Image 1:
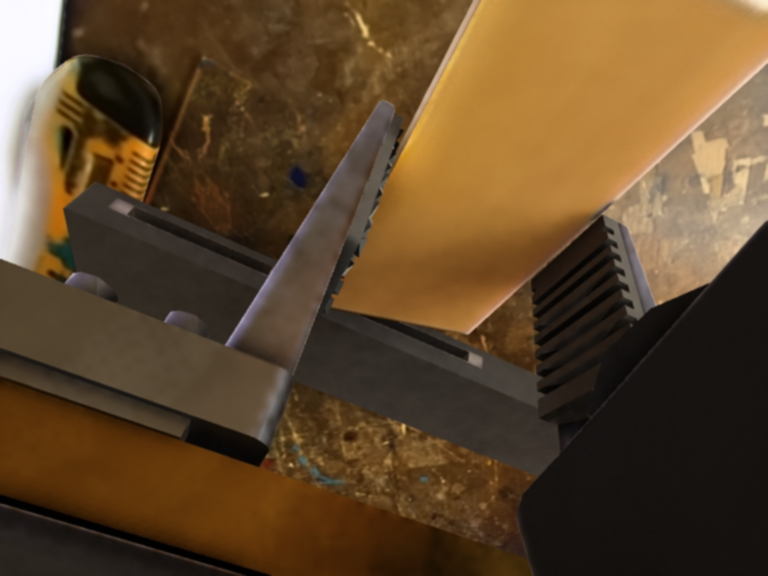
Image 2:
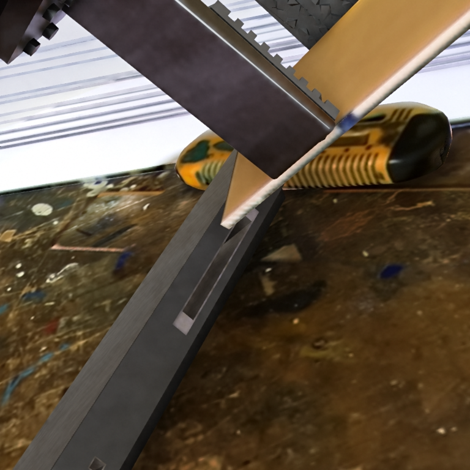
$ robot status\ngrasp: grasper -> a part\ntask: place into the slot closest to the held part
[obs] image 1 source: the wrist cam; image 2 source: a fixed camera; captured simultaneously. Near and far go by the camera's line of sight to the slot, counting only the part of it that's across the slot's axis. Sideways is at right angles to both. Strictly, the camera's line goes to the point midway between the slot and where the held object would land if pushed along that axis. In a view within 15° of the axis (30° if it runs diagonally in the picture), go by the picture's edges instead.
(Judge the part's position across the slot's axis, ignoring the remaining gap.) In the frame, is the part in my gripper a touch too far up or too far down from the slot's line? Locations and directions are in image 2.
up

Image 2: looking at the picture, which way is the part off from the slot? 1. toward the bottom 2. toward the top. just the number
2

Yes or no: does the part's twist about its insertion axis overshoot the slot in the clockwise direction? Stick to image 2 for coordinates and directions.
No

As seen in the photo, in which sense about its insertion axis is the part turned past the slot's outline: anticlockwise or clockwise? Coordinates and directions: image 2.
anticlockwise

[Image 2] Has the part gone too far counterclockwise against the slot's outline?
Yes
